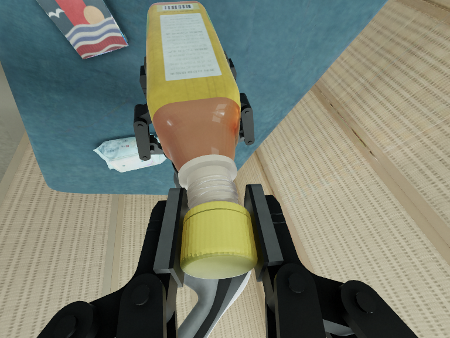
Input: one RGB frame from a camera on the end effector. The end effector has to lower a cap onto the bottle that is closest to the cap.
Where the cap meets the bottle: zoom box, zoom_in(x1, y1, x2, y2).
zoom_in(160, 170, 280, 290)
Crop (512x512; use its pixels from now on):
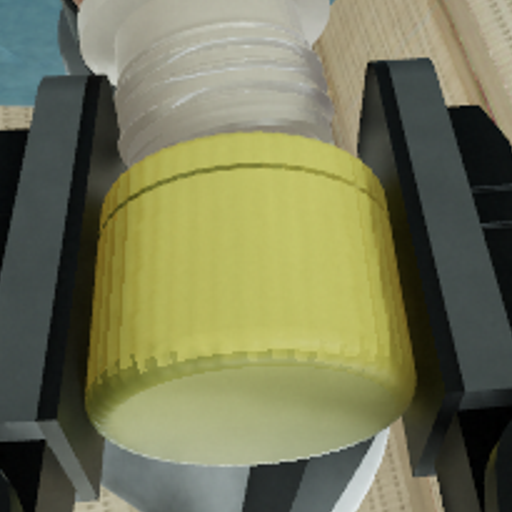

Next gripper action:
Tilt the cap's rear end 8° right and 12° to the far side, pivoting on its leading end. Move the cap 0.0058 m to the far side. Then push it straight on.

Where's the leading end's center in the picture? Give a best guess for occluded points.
(244, 210)

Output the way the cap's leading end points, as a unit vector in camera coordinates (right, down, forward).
[-0.07, -0.71, 0.70]

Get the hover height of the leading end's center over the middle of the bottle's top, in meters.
0.0075 m

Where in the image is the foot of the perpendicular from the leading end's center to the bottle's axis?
(246, 226)

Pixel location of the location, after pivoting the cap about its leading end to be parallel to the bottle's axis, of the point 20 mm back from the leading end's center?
(284, 409)

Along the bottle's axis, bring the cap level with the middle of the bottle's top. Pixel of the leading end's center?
(232, 147)

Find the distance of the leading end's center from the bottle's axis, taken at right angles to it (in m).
0.0058 m
